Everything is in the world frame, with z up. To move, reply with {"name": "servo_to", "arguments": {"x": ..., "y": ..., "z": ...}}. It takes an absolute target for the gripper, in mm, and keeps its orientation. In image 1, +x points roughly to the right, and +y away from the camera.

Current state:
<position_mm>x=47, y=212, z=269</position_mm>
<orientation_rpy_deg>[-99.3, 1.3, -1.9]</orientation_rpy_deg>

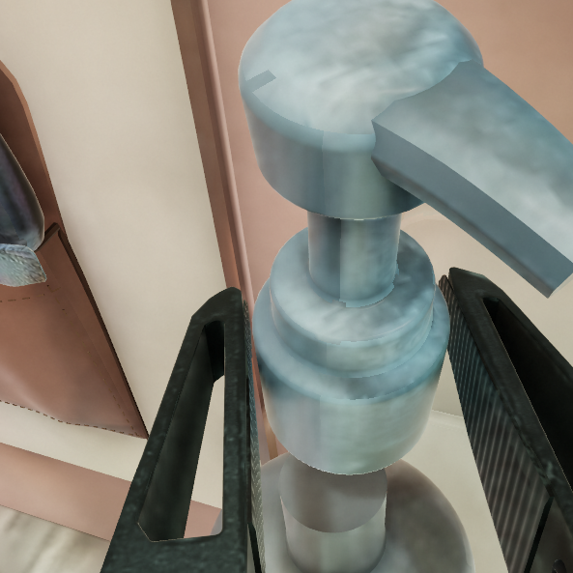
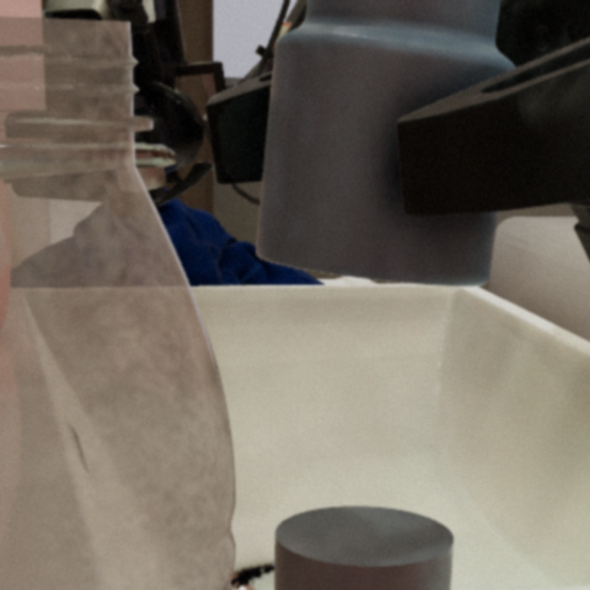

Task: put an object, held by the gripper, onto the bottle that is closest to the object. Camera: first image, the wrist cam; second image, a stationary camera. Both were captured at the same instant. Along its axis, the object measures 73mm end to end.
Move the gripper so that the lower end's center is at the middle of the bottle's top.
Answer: {"name": "servo_to", "arguments": {"x": 44, "y": 214, "z": 235}}

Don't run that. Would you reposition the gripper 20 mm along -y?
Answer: {"name": "servo_to", "arguments": {"x": 47, "y": 192, "z": 269}}
